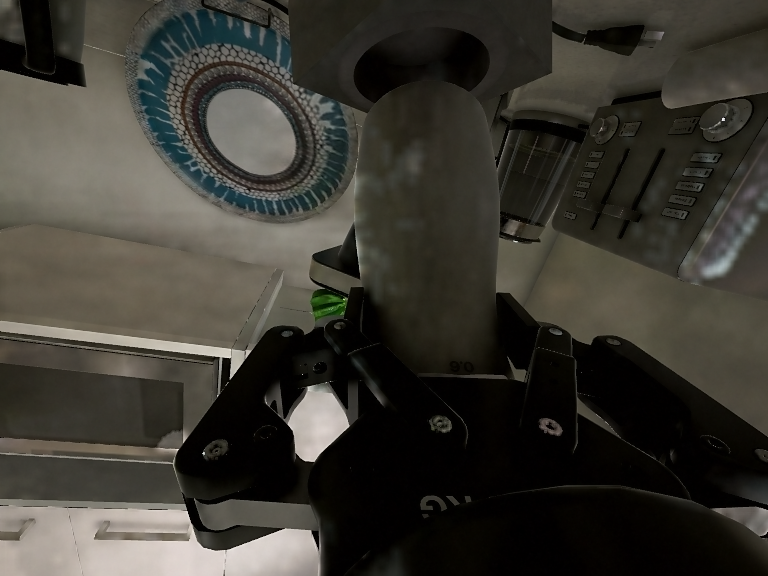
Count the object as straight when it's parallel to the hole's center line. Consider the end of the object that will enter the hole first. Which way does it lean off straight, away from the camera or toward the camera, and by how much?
Away from the camera, 24°
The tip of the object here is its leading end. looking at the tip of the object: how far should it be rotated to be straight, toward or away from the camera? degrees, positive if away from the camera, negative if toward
-24°
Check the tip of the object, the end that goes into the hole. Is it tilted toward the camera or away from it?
Away from it
